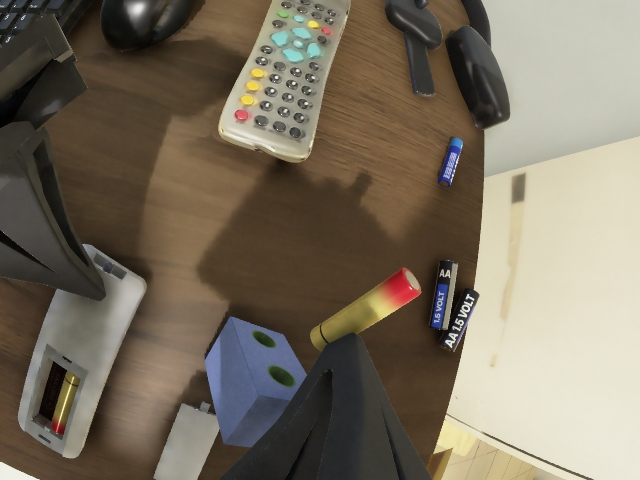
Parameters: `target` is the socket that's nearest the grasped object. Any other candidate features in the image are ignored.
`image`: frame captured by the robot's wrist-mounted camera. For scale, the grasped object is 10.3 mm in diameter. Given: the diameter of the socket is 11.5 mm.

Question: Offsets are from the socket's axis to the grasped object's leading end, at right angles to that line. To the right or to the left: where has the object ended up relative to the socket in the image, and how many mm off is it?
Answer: To the right, 3.8 mm

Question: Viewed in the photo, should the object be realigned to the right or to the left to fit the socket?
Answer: Left

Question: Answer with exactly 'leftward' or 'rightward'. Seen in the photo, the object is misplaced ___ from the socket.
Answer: rightward

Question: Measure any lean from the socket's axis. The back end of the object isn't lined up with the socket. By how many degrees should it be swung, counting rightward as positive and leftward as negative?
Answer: -18°

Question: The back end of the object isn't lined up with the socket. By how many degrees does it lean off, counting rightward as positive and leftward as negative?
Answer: +18°

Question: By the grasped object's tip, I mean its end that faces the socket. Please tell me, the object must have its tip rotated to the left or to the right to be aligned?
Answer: To the right.

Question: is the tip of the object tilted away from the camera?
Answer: yes

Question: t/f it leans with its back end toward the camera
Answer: true
